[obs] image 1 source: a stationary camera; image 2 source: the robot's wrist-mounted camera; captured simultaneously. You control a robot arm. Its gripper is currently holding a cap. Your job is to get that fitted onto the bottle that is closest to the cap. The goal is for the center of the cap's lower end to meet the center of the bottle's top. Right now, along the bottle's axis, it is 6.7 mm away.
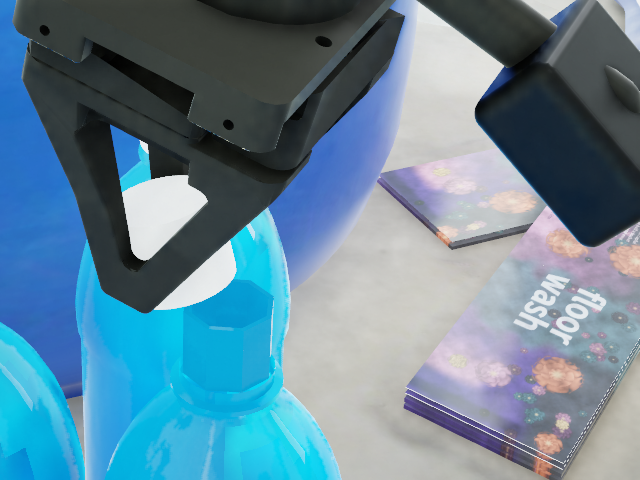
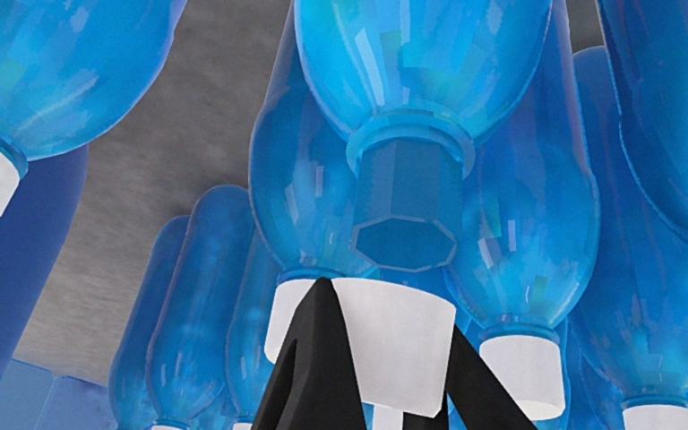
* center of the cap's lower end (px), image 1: [180, 279]
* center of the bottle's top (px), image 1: [229, 304]
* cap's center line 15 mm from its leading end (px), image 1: [167, 230]
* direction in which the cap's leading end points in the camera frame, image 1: [0.19, 0.87, 0.46]
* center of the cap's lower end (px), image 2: [390, 297]
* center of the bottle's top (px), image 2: [403, 245]
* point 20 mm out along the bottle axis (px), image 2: [398, 331]
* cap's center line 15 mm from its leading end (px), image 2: [377, 361]
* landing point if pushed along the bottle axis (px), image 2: [392, 272]
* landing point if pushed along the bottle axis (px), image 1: [180, 299]
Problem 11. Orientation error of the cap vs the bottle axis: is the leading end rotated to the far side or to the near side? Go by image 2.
near side
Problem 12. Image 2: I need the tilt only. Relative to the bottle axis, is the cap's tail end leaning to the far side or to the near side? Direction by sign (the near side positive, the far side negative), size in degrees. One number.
-13.3
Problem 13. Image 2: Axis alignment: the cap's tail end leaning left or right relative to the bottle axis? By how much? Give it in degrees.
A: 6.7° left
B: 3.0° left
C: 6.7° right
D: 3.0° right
A
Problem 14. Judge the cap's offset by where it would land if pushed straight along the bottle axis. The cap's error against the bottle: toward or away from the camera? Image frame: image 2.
Away
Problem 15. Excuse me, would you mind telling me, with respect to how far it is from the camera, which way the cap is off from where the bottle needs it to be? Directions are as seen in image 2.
Too far from the camera
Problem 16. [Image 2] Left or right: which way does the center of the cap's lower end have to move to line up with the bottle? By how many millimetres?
2 mm right
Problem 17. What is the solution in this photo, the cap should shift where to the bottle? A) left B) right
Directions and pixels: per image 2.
B
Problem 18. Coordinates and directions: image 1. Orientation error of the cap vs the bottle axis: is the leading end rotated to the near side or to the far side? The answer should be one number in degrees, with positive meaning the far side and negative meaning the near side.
-6.2
